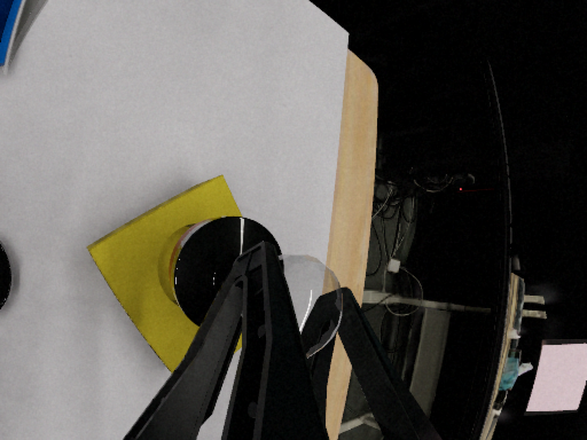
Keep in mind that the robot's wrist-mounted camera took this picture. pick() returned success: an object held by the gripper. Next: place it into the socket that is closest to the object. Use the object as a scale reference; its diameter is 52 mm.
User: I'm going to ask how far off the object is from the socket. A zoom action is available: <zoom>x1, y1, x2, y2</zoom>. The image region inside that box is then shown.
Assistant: <zoom>60, 80, 410, 430</zoom>
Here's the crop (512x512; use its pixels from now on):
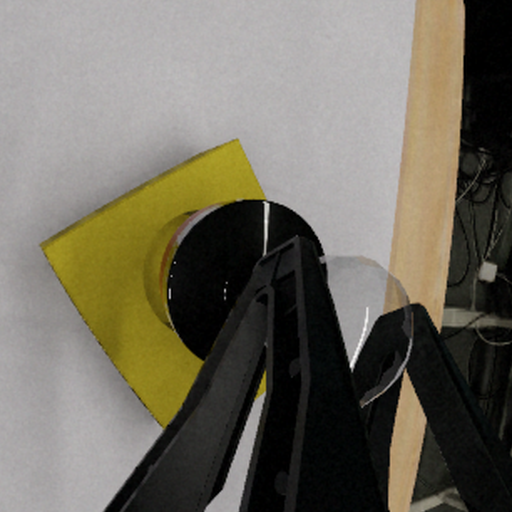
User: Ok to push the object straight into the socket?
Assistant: No. Tilt the object's rear end 8° toward the top of the picture and 3° away from the viewer, pivoting on its leading end. Shift the object 1.0 mm toward the bottom of the picture and 7.4 mm away from the viewer. Then guide it straight in.
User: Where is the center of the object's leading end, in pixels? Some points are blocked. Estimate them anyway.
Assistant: [233, 277]
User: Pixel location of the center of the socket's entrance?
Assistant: [204, 274]
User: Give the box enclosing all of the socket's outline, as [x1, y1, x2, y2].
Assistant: [143, 209, 260, 337]
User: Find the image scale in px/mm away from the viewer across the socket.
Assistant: 2.2
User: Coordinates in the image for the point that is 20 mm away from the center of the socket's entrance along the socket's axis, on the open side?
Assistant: [226, 279]
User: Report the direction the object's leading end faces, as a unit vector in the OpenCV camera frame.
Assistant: [-0.58, -0.07, 0.81]
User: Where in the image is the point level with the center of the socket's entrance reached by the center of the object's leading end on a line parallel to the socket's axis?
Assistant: [189, 268]
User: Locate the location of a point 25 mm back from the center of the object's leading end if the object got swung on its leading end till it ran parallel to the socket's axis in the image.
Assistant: [275, 285]
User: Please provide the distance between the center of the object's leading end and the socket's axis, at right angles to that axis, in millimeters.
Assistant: 7.5
